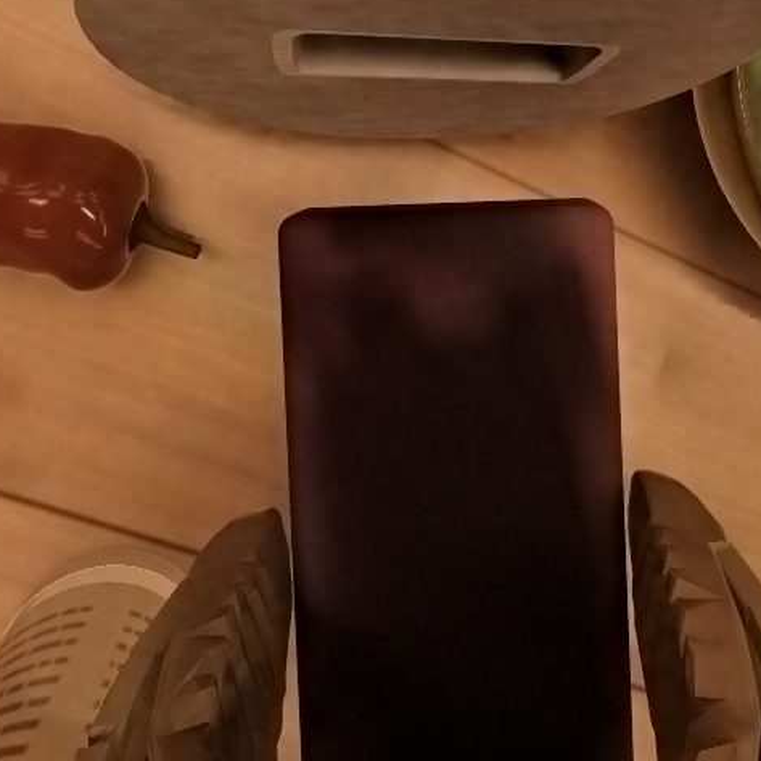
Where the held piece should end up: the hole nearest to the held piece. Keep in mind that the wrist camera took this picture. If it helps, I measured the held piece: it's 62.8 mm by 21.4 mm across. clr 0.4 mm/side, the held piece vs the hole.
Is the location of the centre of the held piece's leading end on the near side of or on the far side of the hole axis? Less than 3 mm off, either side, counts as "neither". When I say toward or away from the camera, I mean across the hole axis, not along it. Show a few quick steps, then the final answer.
Leading end at [444, 204], hole at [446, 60]
Gap along the axis ≈ 30.7 mm
Pushed straight in, it lands at [438, 58]
Its miss has a component of 2.7 px to the near side
Scale that way ≈ 1.73 px/mm
Offset = 2.7 / 1.73 = 1.6 mm
Final answer: neither
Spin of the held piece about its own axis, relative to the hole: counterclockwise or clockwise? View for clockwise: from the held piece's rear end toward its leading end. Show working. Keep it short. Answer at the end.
Across its leading end, its midline runs from [292, 209] to [600, 198]
Matched to the hole, that would run from [286, 214] to [586, 194]
So it's rolled about 15° counterclockwise
Final answer: counterclockwise
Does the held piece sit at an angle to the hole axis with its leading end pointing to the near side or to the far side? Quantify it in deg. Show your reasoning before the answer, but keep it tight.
If it were straight, the held piece would be seen about 82° from end-on
It's seen about 96° from end-on
Its rear end leans 96 - 82 = 14° to the far side, so its leading end points to the near side
Final answer: near side, 14°
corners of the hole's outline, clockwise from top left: [291, 32], [608, 47], [565, 82], [292, 73]
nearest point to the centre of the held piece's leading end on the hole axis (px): [453, 204]
